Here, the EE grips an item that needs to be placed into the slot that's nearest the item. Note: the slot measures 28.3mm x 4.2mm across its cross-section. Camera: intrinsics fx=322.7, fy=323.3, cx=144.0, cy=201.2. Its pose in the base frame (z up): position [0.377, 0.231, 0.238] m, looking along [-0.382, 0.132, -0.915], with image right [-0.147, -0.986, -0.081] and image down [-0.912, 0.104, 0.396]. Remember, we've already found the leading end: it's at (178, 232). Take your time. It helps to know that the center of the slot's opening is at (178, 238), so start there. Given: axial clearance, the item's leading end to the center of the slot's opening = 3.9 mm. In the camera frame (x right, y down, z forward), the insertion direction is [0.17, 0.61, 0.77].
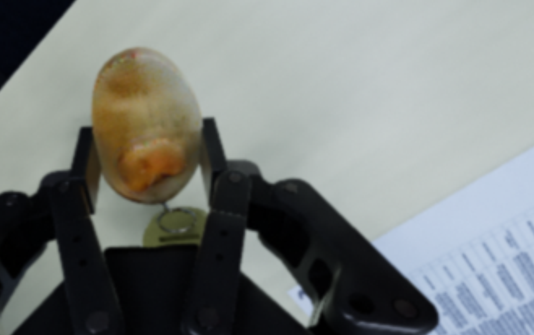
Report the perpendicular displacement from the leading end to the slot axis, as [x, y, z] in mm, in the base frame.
[-1.1, 0.0, 2.1]
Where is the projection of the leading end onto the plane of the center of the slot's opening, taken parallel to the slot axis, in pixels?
(178, 235)
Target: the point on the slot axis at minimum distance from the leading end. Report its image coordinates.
(178, 235)
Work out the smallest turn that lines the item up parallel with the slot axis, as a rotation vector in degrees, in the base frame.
[0, -1, 1]
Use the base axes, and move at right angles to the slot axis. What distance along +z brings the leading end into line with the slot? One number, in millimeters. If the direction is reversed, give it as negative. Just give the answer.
2
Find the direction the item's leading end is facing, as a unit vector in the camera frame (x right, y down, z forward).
[0.15, 0.62, 0.77]
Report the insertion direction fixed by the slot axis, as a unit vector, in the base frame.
[-0.88, 0.00, -0.48]
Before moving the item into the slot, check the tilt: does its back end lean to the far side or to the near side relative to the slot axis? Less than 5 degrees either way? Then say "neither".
neither
